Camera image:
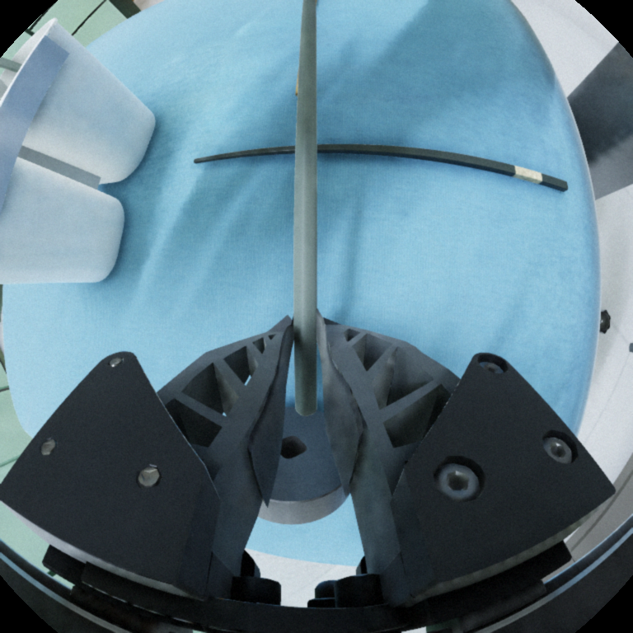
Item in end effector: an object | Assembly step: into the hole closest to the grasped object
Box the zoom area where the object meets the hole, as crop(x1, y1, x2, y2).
crop(230, 340, 390, 500)
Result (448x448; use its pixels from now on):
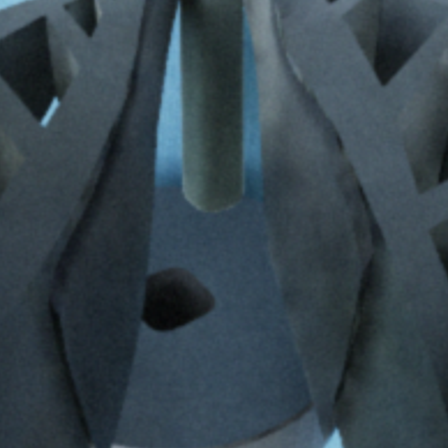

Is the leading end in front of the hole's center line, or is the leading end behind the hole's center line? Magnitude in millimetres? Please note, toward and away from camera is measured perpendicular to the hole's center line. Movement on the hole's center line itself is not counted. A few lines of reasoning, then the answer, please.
Leading end at (213,201), hole at (169,298)
Gap along the axis ≈ 22.4 mm
Pushed straight in, it lands at (213,313)
Its miss has a component of 15.5 px toward the viewer
Scale that way ≈ 4.67 px/mm
Offset = 15.5 / 4.67 = 3.3 mm
=> in front, 3.3 mm

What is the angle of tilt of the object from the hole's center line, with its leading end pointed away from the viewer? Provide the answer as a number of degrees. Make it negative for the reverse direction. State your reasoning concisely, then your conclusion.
If it were straight, the object would be seen about 50° from end-on
It's seen about 60° from end-on
Its tail end leans 60 - 50 = 10° away from the viewer, so its leading end points toward the viewer
=> -10

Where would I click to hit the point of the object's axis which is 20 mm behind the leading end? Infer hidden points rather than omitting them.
(211,63)

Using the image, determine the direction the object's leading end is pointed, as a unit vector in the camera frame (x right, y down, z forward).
[0.00, 0.98, 0.19]

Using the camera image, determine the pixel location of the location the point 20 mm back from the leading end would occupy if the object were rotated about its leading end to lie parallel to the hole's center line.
(213,74)
